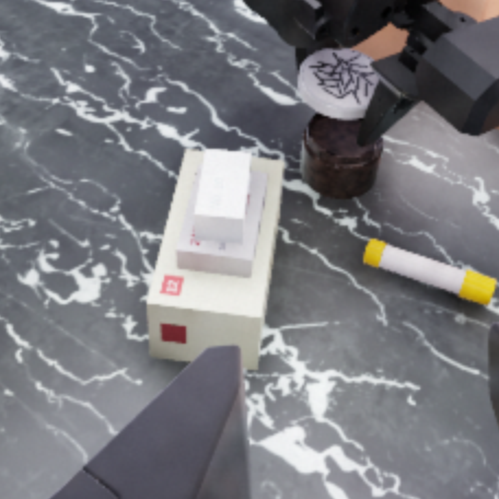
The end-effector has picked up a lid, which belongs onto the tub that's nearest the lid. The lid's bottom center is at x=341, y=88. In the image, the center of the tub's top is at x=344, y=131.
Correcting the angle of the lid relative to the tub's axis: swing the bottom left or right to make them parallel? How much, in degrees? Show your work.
Bottom at x=341, y=88
10 mm back along its center line: x=344, y=74
If it were straight, that would be at x=343, y=73
The difference has a component of 0.8 px right
At about 1.89 px/mm, that's 0.8 / 1.89 = 0.4 mm
Its rear end leans asin(0.4 / 10) = 2° that way, so its bottom points left
Answer: Right, 2°
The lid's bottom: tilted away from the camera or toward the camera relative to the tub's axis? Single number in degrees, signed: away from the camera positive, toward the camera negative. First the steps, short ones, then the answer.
Bottom at x=341, y=88
10 mm back along its center line: x=344, y=74
If it were straight, that would be at x=343, y=73
The difference has a component of 0.7 px toward the camera
At about 1.2 px/mm, that's 0.7 / 1.2 = 0.6 mm
Its rear end leans asin(0.6 / 10) = 3° that way, so its bottom points away from the camera
Answer: 3
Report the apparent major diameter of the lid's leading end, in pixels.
89 px
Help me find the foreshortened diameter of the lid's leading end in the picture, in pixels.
61 px
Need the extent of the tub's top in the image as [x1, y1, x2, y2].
[307, 106, 381, 157]
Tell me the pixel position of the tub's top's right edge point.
x=382, y=136
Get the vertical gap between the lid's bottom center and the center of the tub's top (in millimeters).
27.3 mm
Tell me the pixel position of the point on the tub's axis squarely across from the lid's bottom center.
x=350, y=94
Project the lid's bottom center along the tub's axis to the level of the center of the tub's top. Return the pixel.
x=336, y=125
